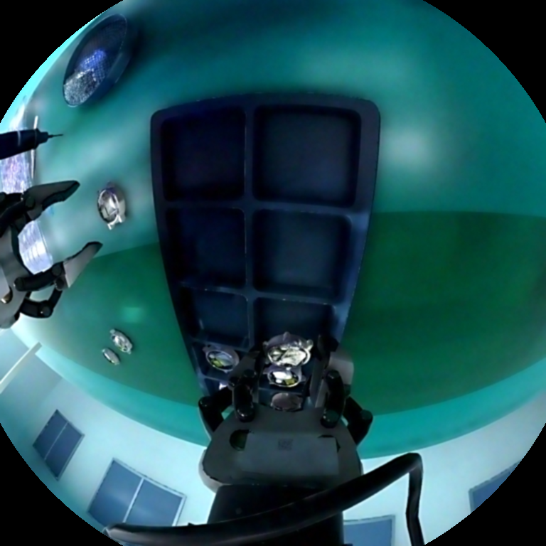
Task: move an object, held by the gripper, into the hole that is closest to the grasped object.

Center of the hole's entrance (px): [291, 331]
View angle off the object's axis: 52 degrees
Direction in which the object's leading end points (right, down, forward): [0.10, -0.54, 0.84]
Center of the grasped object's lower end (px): [288, 347]

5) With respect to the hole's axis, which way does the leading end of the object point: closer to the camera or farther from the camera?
Closer

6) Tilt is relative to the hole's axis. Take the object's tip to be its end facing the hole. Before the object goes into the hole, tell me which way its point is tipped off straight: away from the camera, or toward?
Toward
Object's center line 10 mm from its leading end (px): [287, 356]
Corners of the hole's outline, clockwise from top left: [253, 296], [336, 305], [322, 358], [255, 350]
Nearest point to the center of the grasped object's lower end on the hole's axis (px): [290, 338]
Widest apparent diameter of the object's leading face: 43 px
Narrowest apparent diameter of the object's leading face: 26 px
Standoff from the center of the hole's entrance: 8.6 mm

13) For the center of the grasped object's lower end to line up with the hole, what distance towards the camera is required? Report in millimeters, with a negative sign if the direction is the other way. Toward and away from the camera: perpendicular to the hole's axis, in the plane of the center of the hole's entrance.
10.8

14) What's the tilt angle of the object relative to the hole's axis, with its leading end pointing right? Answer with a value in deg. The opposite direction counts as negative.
-4

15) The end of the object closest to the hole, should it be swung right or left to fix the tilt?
It should be swung right.
